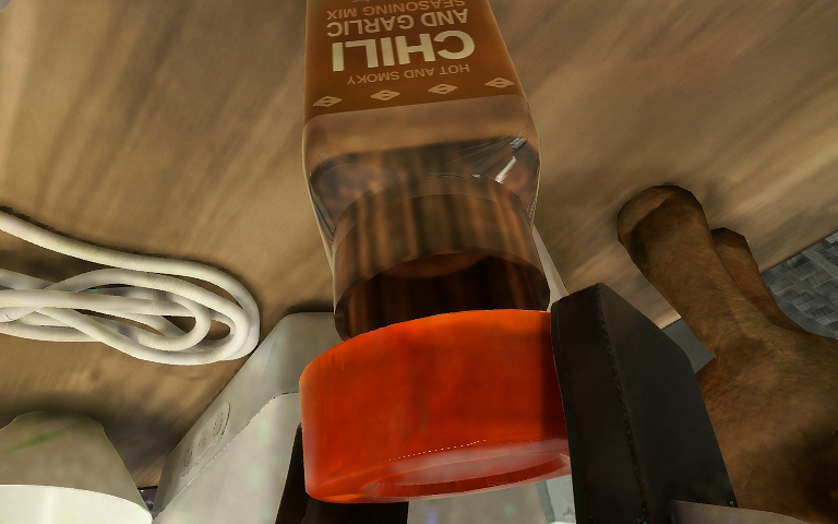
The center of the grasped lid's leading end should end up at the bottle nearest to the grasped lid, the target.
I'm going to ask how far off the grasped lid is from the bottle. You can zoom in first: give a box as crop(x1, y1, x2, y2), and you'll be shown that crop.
crop(180, 54, 650, 524)
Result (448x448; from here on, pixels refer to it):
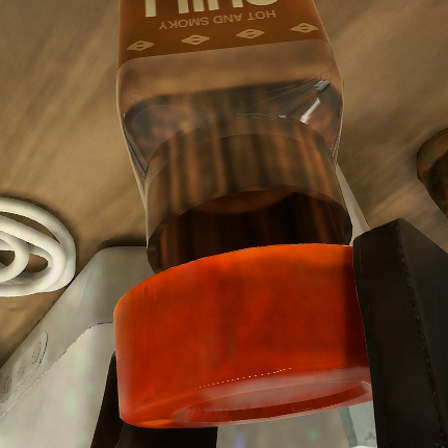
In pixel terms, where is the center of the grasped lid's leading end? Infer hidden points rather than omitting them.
(257, 302)
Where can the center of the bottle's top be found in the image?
(250, 249)
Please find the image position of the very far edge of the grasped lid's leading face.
(263, 337)
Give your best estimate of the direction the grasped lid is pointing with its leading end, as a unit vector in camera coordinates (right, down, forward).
[-0.12, -0.86, 0.49]
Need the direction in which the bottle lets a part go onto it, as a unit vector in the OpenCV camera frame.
[-0.11, -0.78, 0.62]
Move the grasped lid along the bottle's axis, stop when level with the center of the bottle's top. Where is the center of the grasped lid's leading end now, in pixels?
(246, 234)
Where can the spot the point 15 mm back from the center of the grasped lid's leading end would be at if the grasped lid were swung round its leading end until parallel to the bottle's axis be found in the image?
(272, 399)
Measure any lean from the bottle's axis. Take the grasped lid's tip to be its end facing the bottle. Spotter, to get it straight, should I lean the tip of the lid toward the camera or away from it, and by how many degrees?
Away from the camera, 9°
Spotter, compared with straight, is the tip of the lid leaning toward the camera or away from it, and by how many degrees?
Toward the camera, 9°
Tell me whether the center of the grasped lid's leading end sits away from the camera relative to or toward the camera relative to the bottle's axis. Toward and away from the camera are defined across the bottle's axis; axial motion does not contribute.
Toward
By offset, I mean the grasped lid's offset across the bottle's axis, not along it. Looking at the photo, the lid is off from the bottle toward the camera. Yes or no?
Yes
